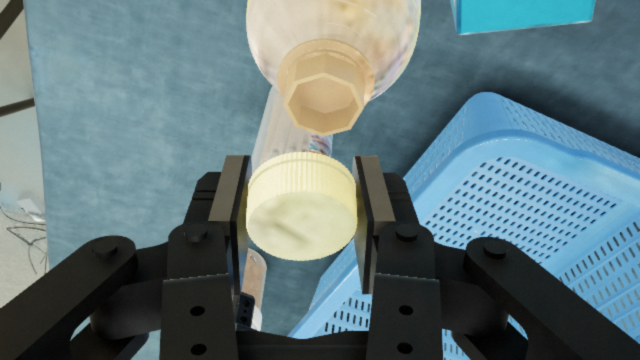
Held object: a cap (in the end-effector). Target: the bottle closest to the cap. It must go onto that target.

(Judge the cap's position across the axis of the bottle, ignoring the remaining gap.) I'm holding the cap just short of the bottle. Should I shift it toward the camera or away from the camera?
I should shift it toward the camera.
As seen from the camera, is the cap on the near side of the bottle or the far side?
far
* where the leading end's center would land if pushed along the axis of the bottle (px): (309, 121)
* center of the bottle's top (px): (323, 106)
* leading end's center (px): (302, 191)
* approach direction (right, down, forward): [0.06, -0.71, 0.70]
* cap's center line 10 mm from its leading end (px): (302, 217)
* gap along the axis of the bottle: 30.8 mm
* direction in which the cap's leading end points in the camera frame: [-0.03, -0.71, 0.70]
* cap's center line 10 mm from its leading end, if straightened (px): (299, 217)
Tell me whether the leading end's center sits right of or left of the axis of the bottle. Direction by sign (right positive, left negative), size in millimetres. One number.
-3.9
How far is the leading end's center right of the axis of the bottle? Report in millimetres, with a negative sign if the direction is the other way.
-3.9
